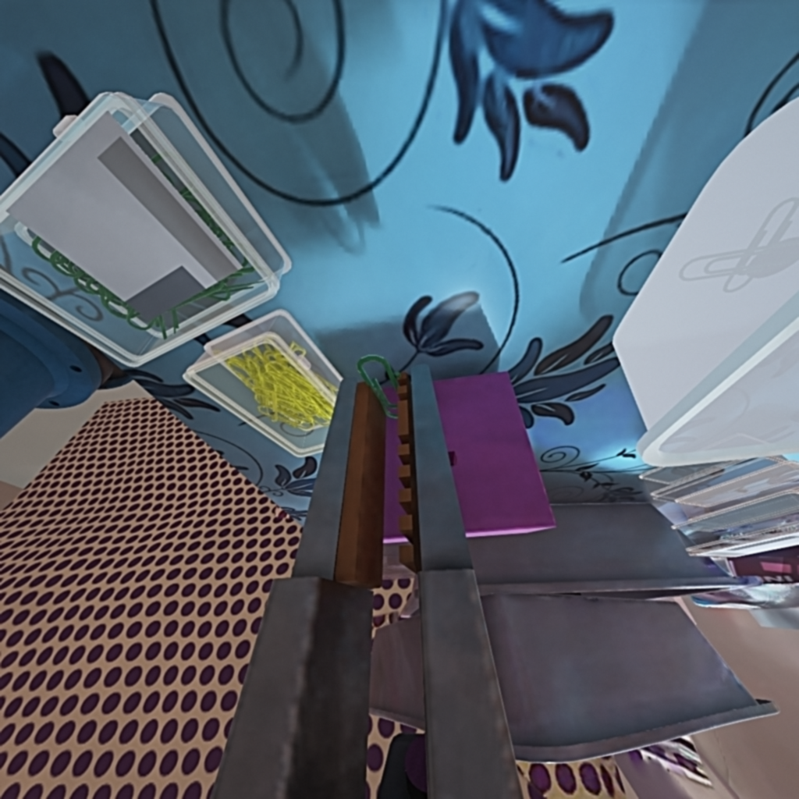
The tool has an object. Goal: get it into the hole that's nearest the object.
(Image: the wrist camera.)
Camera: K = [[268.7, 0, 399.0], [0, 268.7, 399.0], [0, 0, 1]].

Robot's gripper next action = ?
Swing the object's rear end 3.3° to the right, pivoting on its leading end. Shift the object 9.1 mm to the right and 5.1 mm toward the viewer. Then slide it straight in.
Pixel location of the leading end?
(402, 416)
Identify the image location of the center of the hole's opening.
(440, 459)
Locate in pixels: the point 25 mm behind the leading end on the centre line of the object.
(377, 368)
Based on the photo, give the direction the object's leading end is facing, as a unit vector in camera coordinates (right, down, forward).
[0.21, 0.46, 0.86]
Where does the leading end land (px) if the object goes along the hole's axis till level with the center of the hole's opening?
(414, 451)
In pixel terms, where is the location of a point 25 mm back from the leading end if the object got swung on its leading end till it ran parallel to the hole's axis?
(384, 365)
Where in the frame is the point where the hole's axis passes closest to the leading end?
(437, 426)
